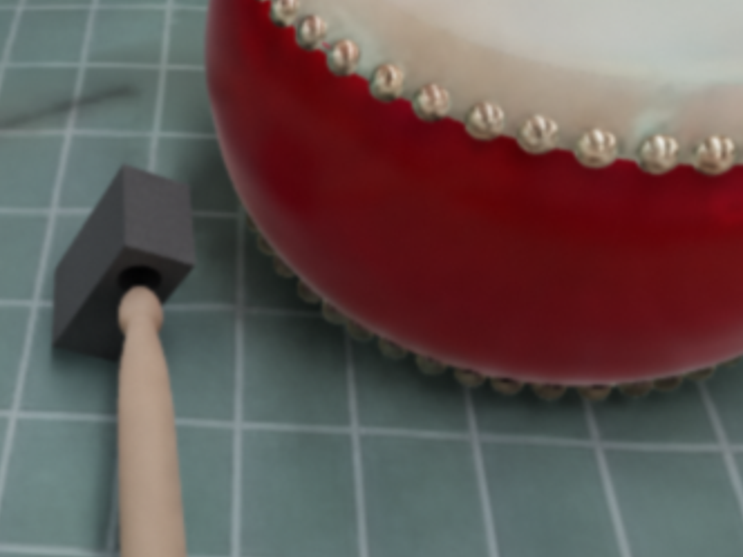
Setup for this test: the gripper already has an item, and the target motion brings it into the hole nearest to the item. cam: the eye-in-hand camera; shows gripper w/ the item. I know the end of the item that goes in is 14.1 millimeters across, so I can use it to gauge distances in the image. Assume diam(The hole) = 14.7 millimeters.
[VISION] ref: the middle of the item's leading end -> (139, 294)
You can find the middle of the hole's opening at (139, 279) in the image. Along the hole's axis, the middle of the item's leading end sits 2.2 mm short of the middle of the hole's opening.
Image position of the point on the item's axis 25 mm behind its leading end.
(141, 342)

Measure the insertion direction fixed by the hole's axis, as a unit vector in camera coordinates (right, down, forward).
[-0.02, -0.76, 0.65]

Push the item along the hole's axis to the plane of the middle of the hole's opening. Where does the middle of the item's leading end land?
(139, 288)

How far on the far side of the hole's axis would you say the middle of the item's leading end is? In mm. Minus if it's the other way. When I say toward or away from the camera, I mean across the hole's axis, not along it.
5

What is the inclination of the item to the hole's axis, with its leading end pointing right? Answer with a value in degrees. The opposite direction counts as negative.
-1

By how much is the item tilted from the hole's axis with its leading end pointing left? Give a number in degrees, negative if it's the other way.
1

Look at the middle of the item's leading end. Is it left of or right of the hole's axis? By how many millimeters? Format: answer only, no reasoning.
0 mm

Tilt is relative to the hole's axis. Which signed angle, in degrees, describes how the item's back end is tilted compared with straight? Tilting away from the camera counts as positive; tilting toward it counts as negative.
-16°

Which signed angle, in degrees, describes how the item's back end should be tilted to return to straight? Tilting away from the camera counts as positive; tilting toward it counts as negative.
+16°
